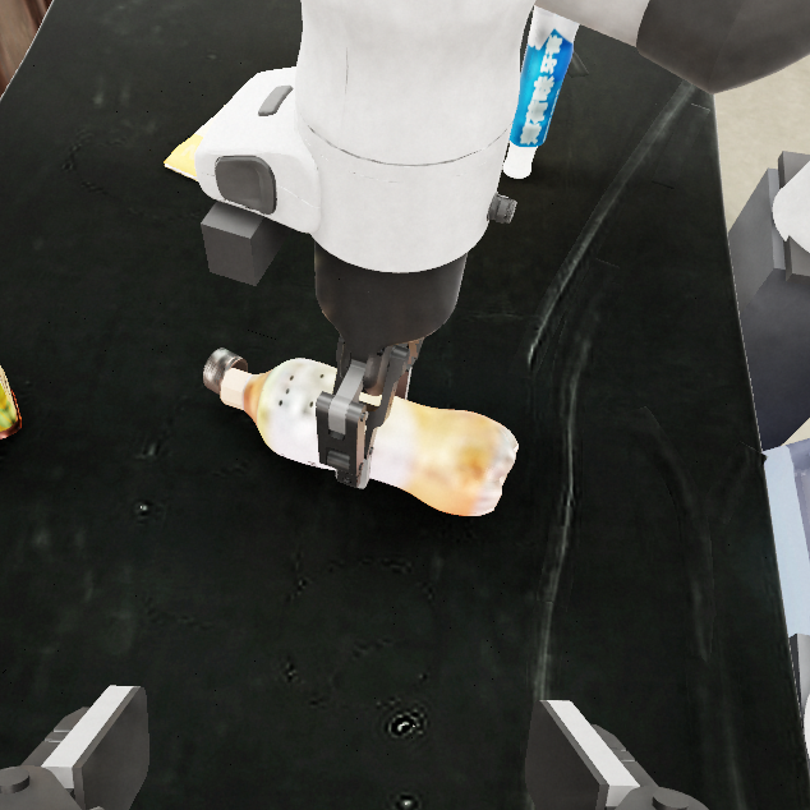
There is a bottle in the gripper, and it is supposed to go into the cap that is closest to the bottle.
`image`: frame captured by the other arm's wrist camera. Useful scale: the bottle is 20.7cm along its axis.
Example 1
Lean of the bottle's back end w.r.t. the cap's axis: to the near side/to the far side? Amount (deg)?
5.7° to the far side

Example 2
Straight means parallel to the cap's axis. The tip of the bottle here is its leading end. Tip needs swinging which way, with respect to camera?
Away from the camera.

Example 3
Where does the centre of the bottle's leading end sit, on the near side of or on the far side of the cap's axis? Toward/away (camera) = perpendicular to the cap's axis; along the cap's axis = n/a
near side

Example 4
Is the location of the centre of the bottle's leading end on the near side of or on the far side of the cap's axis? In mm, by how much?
15 mm to the near side

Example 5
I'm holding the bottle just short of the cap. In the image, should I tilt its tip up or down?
Up

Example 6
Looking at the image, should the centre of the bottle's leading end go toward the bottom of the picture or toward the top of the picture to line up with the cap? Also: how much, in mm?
7 mm up

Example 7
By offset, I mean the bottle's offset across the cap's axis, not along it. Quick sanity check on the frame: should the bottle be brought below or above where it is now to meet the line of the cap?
Above
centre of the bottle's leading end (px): (228, 385)
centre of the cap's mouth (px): (235, 379)
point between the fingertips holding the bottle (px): (371, 440)
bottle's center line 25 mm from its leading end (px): (260, 396)
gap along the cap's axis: 5 mm
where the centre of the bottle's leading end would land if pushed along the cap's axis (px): (222, 382)
